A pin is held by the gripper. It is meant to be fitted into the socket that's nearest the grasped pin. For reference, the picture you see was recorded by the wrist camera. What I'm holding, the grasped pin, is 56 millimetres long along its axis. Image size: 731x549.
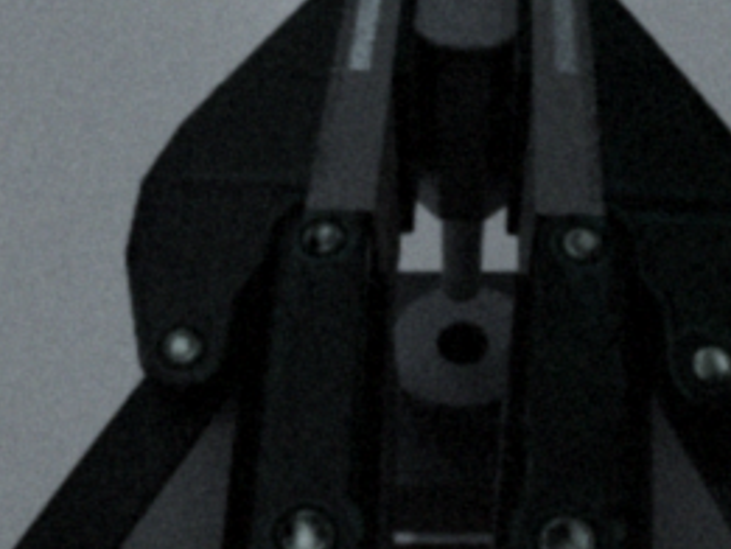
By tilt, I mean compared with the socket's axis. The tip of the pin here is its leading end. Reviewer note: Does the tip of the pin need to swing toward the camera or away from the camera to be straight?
The tip needs to swing 2° toward the camera.

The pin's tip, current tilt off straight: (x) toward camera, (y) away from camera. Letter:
y

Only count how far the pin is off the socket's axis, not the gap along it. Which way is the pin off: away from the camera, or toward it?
away

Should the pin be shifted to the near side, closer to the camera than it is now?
Yes
